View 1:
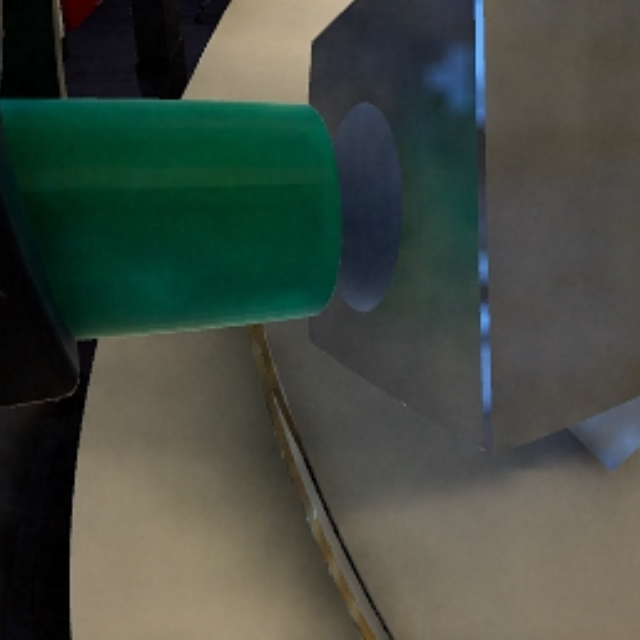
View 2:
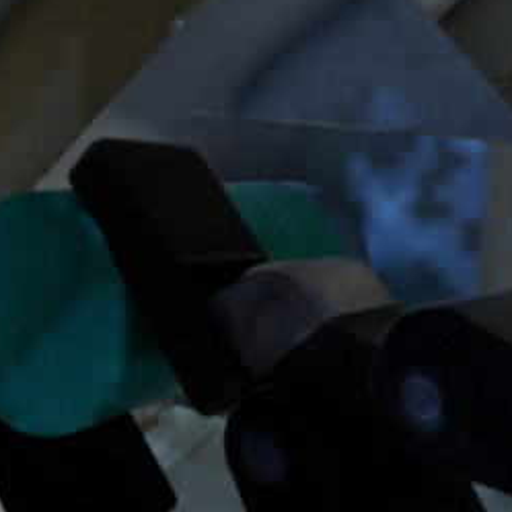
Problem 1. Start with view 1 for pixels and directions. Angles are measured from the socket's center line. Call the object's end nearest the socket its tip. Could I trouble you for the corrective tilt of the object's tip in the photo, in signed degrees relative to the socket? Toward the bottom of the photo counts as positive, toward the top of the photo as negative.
+3°
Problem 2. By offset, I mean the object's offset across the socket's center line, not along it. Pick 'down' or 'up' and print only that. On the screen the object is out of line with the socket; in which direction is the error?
down
